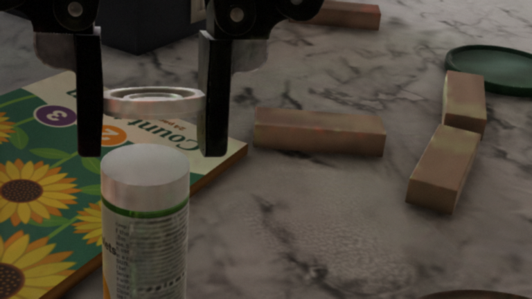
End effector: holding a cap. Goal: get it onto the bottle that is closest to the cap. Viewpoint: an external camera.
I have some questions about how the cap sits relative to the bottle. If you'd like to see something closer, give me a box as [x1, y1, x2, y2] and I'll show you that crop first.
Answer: [90, 40, 260, 210]
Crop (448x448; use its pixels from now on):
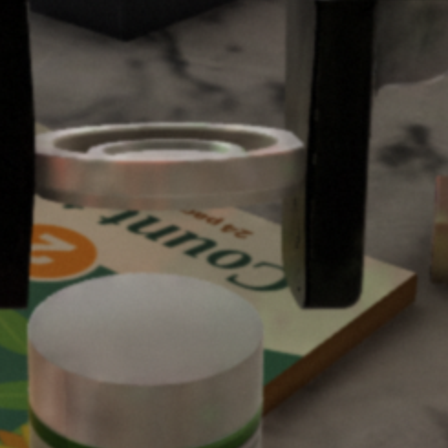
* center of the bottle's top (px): (147,325)
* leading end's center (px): (167,189)
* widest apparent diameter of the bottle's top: 238 px
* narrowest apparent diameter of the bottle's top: 114 px
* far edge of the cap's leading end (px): (168,169)
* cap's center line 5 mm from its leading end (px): (166,147)
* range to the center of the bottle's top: 25.8 cm
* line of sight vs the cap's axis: 81°
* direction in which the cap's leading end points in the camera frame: [-0.01, 0.98, 0.21]
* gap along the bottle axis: 20 mm
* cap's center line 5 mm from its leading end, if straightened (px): (168,150)
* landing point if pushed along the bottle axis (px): (164,334)
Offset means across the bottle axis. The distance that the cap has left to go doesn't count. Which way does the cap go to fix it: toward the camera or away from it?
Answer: Away from the camera, 2 mm.
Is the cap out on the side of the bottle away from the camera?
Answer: No
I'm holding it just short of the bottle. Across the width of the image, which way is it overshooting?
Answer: To the right.
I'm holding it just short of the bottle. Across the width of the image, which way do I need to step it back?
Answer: To the left.
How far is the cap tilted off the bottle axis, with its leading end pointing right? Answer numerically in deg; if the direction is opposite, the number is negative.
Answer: 2
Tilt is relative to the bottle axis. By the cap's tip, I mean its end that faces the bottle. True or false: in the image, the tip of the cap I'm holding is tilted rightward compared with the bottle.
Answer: True
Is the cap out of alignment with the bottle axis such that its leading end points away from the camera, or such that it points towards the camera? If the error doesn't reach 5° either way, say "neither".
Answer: towards
